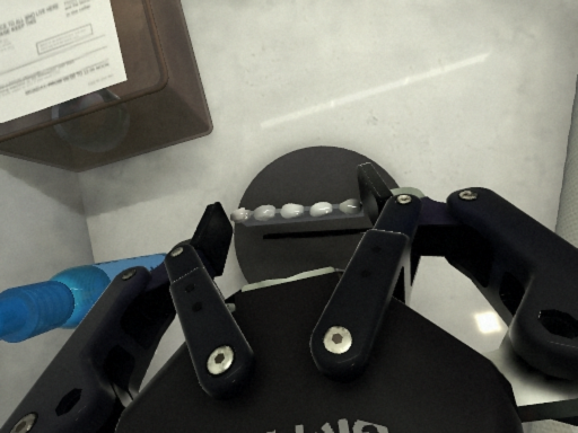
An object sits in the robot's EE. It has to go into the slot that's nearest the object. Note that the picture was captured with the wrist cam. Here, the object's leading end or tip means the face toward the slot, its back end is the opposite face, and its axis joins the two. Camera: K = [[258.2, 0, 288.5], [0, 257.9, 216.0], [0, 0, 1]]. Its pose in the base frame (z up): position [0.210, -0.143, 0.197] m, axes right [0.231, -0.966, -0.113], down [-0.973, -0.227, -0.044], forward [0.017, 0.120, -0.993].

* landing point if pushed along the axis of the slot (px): (302, 220)
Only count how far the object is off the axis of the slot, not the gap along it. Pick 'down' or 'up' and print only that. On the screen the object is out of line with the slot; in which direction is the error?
up
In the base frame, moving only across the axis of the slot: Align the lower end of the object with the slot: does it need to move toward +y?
no
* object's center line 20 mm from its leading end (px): (295, 214)
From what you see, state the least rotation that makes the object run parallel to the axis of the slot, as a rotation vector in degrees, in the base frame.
[9, -5, 0]
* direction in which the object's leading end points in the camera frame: [0.24, 0.17, 0.96]
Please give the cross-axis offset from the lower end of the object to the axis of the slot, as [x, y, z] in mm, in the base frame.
[-6.1, -13.3, 0.0]
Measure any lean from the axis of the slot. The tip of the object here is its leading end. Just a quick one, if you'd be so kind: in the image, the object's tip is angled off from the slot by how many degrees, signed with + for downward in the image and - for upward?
+7°
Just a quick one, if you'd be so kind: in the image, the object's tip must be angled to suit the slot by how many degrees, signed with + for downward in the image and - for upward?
-7°
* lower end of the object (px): (302, 220)
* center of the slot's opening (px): (320, 234)
